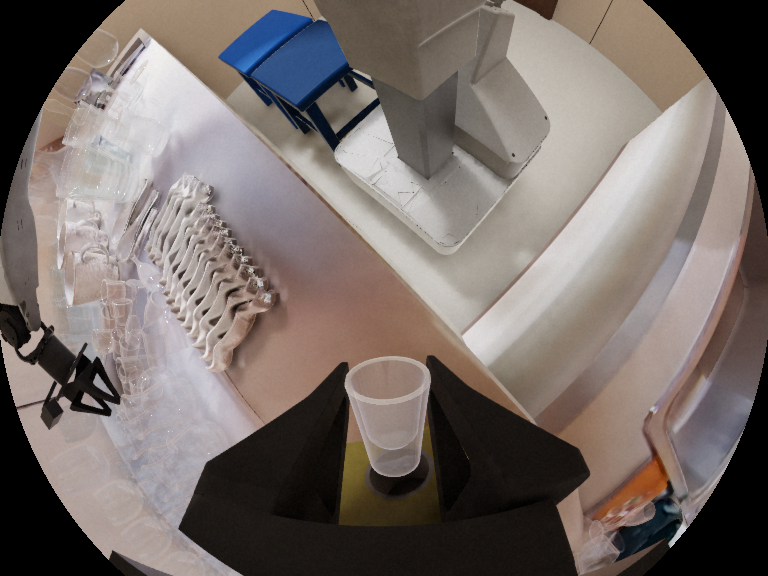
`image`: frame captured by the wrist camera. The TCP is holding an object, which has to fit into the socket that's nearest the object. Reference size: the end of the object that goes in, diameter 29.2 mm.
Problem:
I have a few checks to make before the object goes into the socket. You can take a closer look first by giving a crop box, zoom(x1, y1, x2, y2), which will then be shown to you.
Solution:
zoom(290, 370, 470, 550)
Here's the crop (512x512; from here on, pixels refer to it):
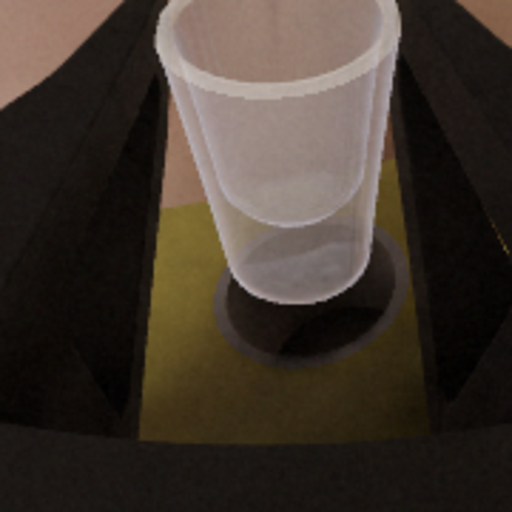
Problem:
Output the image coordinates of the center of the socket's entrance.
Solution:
(309, 286)
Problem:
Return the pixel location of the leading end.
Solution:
(298, 253)
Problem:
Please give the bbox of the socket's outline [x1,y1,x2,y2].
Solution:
[225, 223, 395, 357]
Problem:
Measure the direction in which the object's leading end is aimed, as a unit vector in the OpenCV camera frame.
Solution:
[0.08, 0.97, 0.23]
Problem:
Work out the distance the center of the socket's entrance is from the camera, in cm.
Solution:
14.2 cm
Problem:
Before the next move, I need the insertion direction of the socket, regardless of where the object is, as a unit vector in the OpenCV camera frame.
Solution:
[0.27, 0.93, 0.24]
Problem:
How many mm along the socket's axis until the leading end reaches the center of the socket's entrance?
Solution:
5.7 mm
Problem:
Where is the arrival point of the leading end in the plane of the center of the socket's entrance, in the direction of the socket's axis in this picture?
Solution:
(306, 271)
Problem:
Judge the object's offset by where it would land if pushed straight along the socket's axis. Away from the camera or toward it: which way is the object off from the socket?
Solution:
away
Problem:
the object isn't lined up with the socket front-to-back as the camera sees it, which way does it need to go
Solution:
forward, toward the camera
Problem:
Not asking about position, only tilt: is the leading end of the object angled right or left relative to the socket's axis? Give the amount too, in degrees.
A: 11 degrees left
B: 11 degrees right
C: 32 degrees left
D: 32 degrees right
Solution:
A
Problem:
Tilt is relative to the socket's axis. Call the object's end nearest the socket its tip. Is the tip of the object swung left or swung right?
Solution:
It's swung left.
